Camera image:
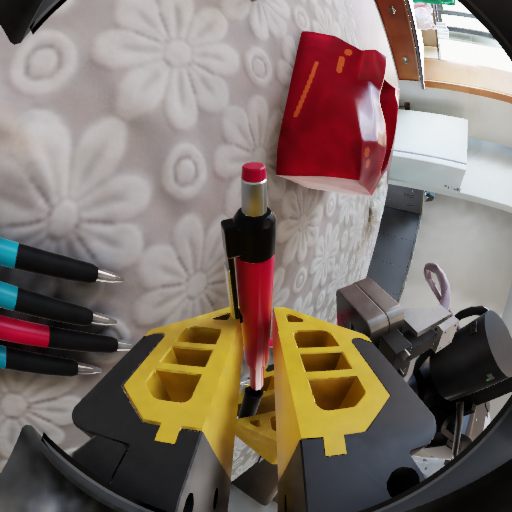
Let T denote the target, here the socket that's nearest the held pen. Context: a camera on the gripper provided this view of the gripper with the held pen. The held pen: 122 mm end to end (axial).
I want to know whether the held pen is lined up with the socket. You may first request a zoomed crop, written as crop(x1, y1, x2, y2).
crop(200, 330, 300, 430)
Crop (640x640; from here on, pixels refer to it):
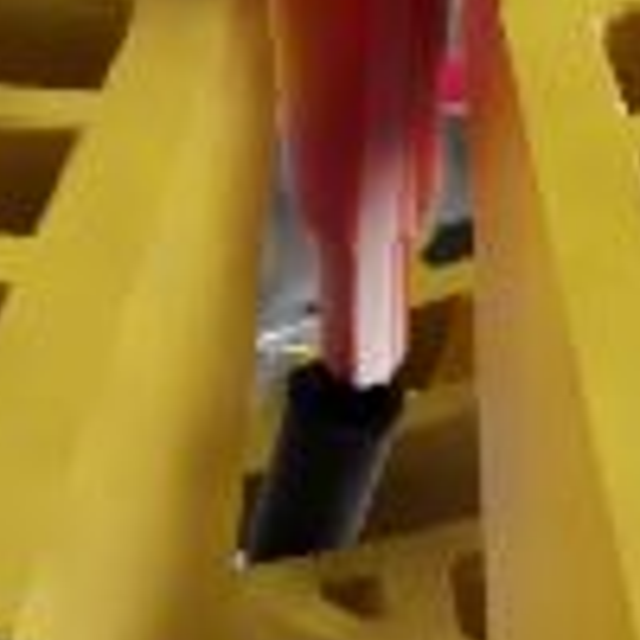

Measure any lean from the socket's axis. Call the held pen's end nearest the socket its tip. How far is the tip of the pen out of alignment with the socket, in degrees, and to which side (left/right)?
6 degrees, right

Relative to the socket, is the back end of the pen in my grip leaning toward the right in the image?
No

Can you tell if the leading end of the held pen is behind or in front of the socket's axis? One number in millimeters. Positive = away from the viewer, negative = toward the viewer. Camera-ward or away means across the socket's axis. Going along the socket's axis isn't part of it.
1

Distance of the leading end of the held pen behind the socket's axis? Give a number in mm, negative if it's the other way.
1

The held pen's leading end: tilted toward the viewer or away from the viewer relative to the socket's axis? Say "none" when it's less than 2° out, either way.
away

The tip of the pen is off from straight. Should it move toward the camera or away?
toward

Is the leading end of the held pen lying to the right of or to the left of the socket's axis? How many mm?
0 mm
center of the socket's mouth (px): x=346, y=395
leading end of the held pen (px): x=363, y=346
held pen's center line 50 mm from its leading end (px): x=359, y=79
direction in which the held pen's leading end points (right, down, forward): [0.01, 0.75, 0.66]
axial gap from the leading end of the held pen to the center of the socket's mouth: 7 mm
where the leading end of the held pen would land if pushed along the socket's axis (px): x=350, y=390
